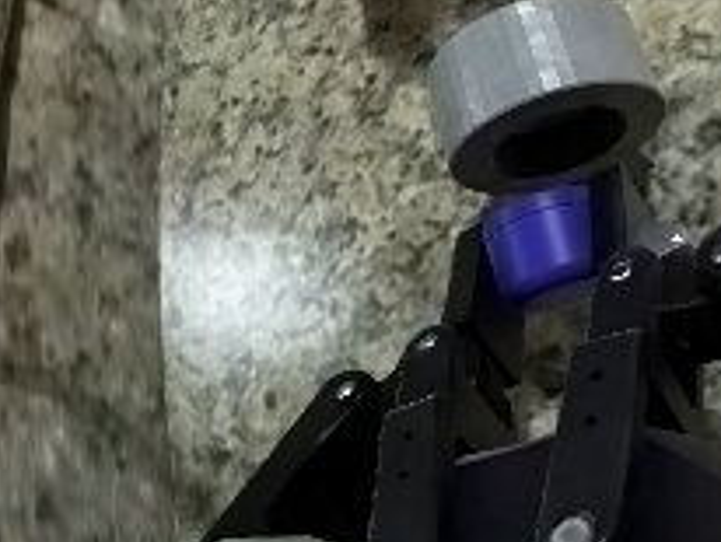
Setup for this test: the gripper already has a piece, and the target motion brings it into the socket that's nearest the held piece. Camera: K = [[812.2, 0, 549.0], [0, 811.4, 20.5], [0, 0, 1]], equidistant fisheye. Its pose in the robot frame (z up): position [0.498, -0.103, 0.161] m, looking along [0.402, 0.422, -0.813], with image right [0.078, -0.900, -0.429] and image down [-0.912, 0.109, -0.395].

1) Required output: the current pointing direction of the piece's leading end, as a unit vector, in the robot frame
[0.92, 0.40, 0.00]
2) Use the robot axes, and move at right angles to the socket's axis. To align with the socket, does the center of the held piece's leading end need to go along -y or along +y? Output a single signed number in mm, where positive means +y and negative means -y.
-11.3
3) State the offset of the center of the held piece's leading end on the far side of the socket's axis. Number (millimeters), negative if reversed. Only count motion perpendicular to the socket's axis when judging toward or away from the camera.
12.3
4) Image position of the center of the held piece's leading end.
[543, 214]
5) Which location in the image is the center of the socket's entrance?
[560, 144]
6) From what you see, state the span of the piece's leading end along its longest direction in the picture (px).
126
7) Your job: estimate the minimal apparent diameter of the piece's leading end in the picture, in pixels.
42
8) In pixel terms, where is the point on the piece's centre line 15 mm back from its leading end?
[562, 273]
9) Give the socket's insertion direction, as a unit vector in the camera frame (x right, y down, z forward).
[-0.29, -0.79, 0.54]
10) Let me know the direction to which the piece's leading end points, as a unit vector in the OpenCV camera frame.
[-0.29, -0.79, 0.53]
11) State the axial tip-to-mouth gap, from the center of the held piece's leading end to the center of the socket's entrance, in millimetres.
10.1
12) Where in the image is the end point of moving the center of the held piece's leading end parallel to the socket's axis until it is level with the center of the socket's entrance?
[531, 176]
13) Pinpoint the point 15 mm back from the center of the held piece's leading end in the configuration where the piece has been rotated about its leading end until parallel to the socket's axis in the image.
[562, 273]
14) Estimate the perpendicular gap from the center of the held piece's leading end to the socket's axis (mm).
15.0
